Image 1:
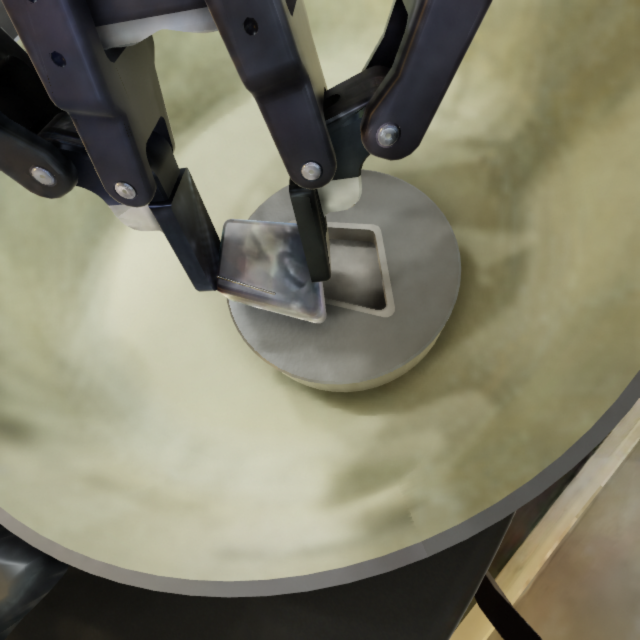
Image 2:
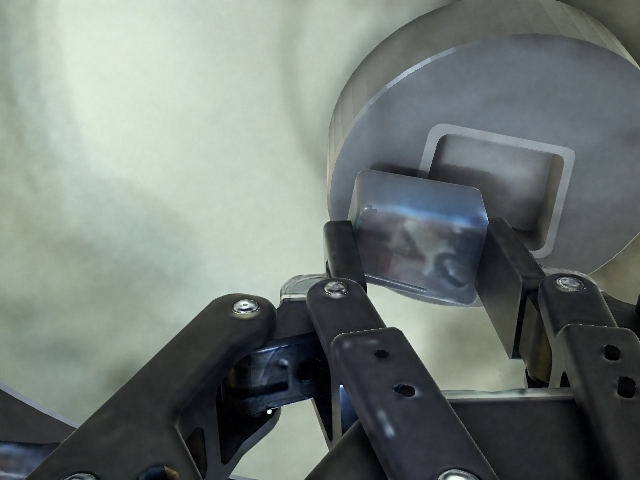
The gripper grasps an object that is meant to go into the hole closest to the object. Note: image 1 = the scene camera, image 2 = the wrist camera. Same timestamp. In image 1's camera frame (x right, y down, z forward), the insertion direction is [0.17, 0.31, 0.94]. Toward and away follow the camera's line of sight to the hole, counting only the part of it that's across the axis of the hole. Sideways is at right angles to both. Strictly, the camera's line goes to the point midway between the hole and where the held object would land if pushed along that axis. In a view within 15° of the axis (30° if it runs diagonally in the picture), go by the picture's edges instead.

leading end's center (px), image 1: x=279, y=278
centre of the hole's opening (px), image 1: x=336, y=265
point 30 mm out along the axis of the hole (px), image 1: x=324, y=224
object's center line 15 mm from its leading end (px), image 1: x=268, y=263
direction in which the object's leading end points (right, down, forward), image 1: [0.16, 0.24, 0.96]
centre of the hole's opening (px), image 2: x=494, y=196
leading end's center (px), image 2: x=416, y=221
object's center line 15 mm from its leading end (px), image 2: x=422, y=260
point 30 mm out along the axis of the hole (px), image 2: x=517, y=269
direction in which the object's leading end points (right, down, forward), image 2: [0.01, -0.72, 0.69]
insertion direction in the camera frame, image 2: [0.02, -0.67, 0.74]
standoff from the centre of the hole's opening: 4.9 mm
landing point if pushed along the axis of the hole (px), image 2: x=414, y=211
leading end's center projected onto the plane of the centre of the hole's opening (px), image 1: x=283, y=283
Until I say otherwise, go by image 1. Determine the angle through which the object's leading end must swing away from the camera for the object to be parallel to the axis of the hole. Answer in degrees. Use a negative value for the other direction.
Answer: -4
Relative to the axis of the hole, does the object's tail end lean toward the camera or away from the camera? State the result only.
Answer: toward
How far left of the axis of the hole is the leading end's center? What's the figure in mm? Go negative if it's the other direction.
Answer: 23.1
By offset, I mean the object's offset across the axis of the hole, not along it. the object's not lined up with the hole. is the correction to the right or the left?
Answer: to the right
